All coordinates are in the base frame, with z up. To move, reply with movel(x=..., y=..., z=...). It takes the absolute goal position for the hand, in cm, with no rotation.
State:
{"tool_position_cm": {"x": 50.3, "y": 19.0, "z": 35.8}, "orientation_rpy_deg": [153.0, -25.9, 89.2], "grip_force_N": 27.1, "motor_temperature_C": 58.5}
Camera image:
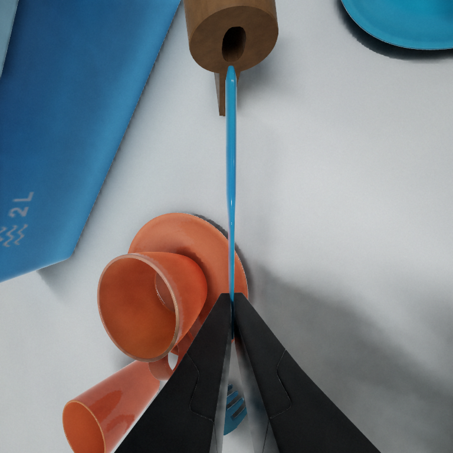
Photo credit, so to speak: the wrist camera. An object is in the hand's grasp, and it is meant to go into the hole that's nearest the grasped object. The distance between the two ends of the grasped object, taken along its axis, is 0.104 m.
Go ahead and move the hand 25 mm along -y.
movel(x=50.3, y=16.5, z=35.8)
